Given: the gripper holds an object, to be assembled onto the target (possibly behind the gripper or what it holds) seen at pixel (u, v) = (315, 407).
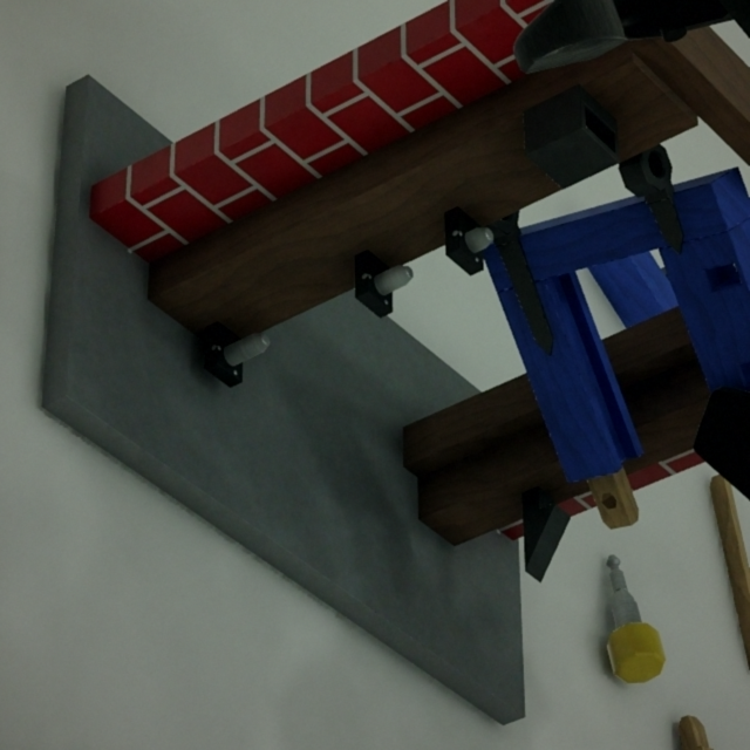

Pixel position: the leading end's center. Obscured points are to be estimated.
(537,357)
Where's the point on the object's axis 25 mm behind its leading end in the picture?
(605,340)
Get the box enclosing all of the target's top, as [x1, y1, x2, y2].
[64, 71, 526, 719]
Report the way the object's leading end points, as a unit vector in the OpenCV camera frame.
[-0.74, 0.19, 0.64]
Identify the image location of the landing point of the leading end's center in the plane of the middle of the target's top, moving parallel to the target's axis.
(339,444)
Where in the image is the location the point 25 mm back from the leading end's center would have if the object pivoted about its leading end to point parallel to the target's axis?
(609,325)
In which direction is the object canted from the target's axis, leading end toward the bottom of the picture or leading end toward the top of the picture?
up
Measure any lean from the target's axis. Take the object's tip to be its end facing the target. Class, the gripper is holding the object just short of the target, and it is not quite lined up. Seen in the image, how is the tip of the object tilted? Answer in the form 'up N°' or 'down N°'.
up 8°
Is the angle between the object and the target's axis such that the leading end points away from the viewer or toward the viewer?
away
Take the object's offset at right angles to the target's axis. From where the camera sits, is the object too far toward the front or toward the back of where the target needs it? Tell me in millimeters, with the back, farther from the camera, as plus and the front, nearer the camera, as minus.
+4.0 mm
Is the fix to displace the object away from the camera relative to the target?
No
